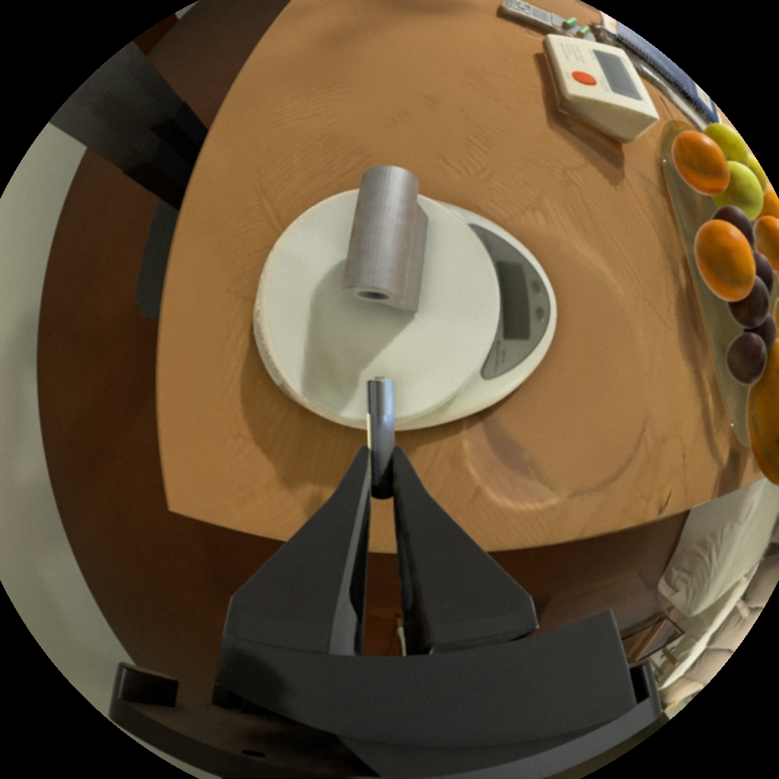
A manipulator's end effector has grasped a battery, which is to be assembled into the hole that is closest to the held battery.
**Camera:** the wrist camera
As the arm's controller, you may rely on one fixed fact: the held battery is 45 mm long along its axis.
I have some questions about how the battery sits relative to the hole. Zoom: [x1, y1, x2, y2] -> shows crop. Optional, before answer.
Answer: [310, 240, 560, 490]
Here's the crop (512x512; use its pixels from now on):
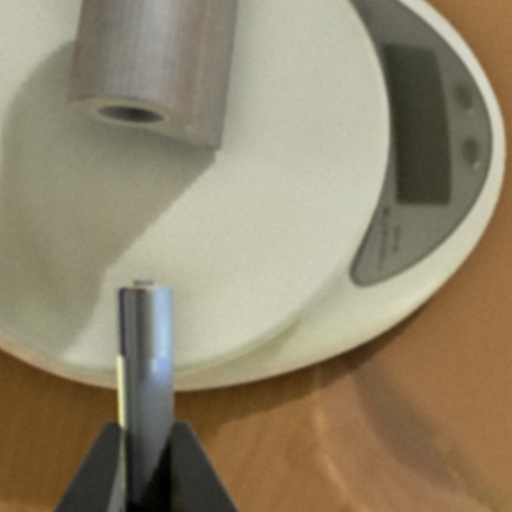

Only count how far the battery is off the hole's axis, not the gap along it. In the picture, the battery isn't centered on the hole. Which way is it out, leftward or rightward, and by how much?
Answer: Rightward, 5.7 mm

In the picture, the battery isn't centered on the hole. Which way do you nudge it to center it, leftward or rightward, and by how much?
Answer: Leftward, 5.7 mm

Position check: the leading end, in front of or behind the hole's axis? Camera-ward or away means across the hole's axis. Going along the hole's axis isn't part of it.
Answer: behind

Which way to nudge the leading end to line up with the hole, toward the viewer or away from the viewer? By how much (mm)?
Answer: 6.1 mm toward

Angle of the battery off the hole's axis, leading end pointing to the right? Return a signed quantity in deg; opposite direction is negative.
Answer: -7.8
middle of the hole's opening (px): (129, 114)
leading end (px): (143, 279)
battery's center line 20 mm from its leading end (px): (144, 394)
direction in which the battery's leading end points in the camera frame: [-0.01, -0.99, -0.10]
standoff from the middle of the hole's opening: 26.7 mm
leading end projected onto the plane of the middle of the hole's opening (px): (162, 126)
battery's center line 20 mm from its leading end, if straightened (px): (129, 393)
